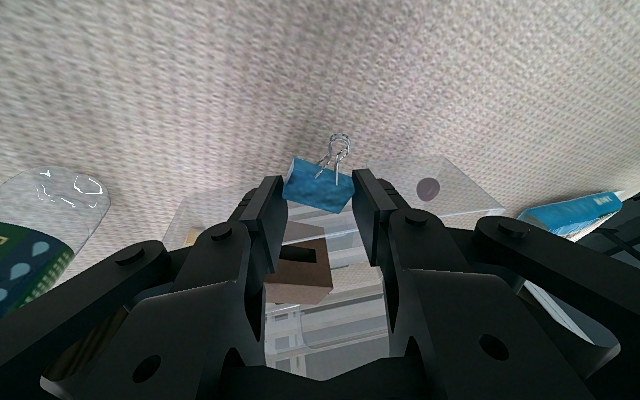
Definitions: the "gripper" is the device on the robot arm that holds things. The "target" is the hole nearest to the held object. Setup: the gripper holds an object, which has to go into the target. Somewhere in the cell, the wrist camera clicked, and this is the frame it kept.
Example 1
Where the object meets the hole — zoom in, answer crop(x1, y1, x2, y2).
crop(140, 90, 420, 370)
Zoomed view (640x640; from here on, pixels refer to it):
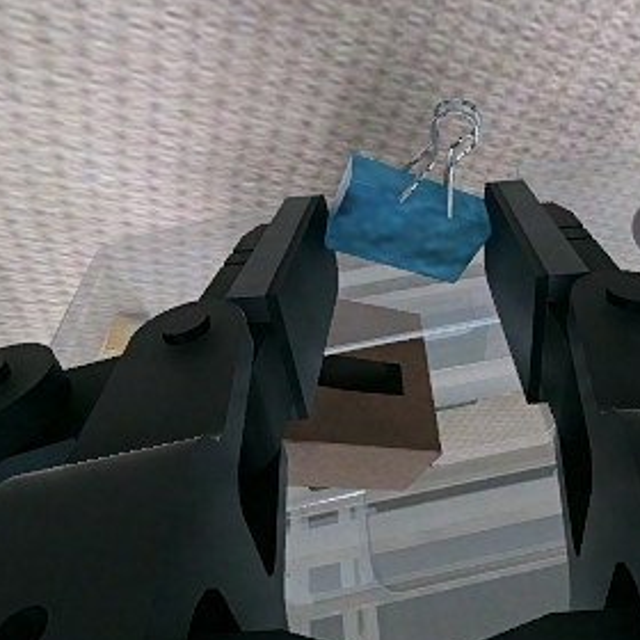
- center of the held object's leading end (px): [390, 252]
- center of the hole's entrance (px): [358, 374]
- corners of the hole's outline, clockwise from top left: [311, 351], [400, 364], [404, 397], [309, 385]
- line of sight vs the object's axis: 52°
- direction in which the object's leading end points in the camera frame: [-0.41, 0.69, 0.60]
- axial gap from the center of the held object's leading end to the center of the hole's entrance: 64 mm
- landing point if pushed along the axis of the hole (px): [308, 402]
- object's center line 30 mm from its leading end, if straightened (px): [457, 129]

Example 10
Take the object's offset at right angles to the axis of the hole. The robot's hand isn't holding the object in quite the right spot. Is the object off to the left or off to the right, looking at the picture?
It's off to the left.

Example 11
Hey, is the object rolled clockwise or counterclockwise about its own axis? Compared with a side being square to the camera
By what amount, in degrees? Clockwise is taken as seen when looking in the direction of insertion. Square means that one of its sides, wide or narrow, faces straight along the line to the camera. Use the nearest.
counterclockwise, 20°

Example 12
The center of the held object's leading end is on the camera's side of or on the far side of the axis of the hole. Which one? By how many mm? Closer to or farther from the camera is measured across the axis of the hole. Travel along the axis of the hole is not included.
camera's side, 18 mm
